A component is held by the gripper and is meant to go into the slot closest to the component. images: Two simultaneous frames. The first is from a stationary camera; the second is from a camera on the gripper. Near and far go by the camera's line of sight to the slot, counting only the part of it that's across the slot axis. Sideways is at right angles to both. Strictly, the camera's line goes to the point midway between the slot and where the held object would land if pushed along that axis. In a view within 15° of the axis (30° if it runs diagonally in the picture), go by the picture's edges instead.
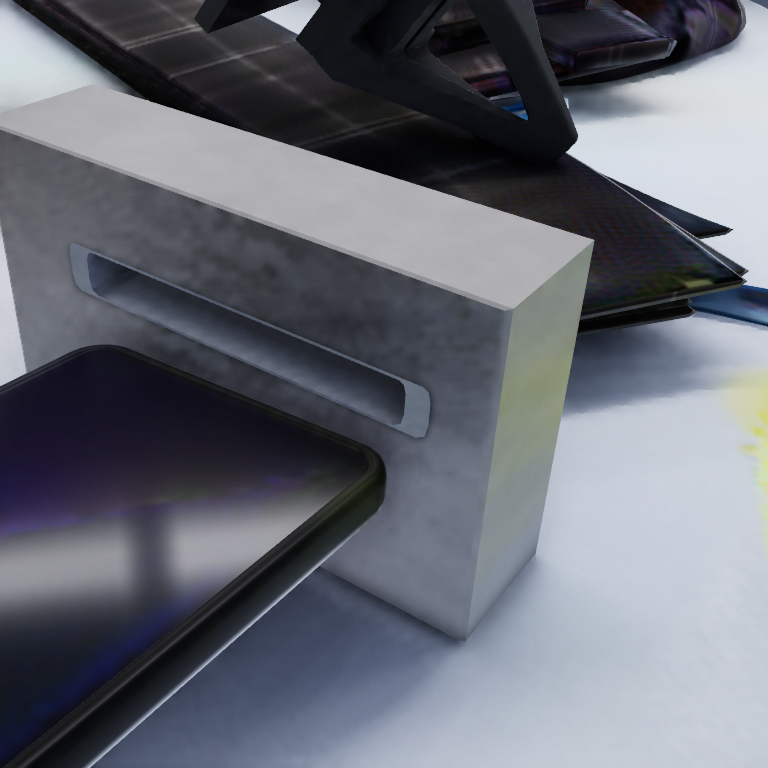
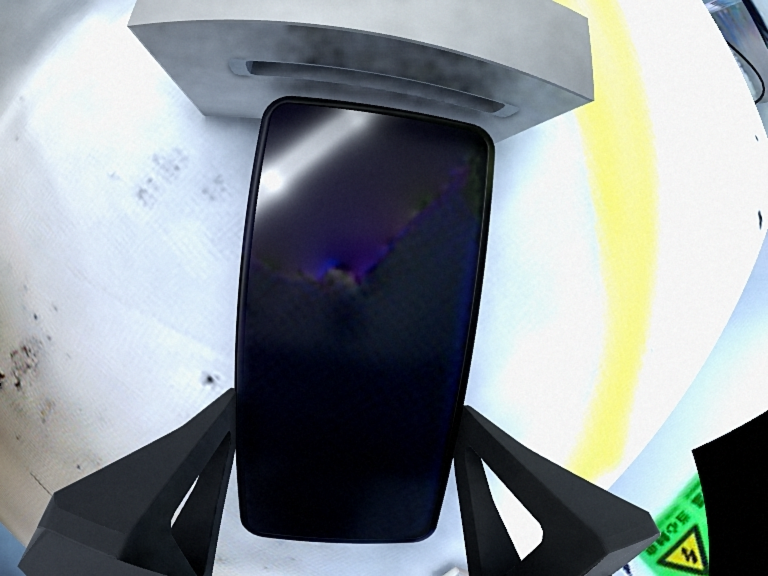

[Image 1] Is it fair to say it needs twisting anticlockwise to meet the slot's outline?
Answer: No
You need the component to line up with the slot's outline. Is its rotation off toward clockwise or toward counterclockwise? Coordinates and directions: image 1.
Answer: It's off toward counterclockwise.
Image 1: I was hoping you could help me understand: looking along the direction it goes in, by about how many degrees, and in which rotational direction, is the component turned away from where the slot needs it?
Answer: 4° counterclockwise
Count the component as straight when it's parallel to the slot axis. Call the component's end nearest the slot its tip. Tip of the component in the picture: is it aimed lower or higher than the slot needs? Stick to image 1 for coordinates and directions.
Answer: lower
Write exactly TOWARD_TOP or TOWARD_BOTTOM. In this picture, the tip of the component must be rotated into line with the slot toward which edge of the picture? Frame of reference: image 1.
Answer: TOWARD_TOP
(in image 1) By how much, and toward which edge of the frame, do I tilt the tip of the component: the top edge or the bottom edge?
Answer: 2° toward the top edge
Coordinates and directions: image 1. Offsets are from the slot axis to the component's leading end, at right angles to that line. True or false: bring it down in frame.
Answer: False
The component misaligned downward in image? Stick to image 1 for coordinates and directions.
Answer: Yes
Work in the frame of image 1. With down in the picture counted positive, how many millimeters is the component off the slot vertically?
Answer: 12.9 mm
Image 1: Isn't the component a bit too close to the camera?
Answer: No
